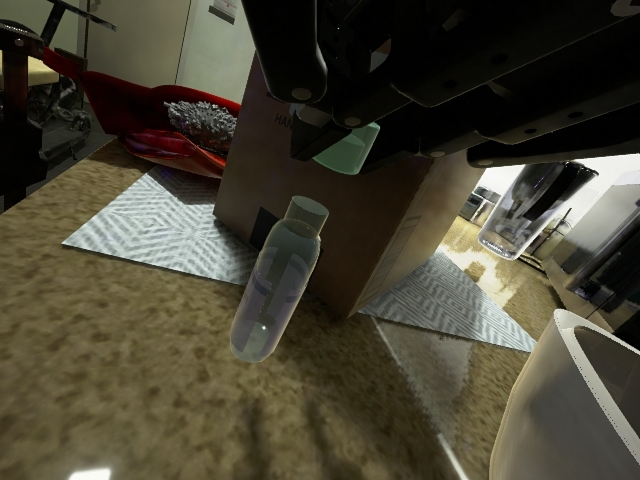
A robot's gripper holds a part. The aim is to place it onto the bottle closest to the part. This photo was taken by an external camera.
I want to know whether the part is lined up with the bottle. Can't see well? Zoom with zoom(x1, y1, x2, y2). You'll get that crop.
zoom(260, 110, 380, 230)
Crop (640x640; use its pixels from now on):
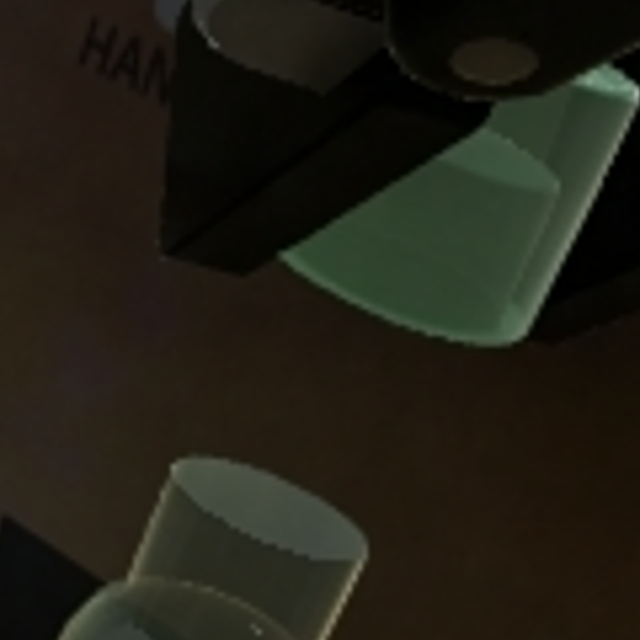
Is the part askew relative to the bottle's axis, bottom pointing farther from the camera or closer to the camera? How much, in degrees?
Farther, 8°
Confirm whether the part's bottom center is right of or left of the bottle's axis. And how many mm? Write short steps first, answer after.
Bottom at [391, 275], bottle at [271, 507]
Gap along the axis ≈ 22.9 mm
Pushed straight on, it lands at [283, 517]
Its miss has a component of 14.5 px right
Scale that way ≈ 11.27 px/mm
Offset = 14.5 / 11.27 = 1.3 mm
Answer: Right, 1.3 mm
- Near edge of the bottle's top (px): [257, 539]
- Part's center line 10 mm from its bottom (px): [440, 158]
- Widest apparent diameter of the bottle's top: 214 px
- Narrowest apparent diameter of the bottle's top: 64 px
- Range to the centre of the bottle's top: 13.5 cm
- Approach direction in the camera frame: [-0.40, 0.83, 0.39]
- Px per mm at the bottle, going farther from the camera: 3.4
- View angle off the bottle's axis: 73°
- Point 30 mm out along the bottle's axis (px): [414, 184]
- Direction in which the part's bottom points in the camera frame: [-0.36, 0.78, 0.51]
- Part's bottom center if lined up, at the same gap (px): [378, 266]
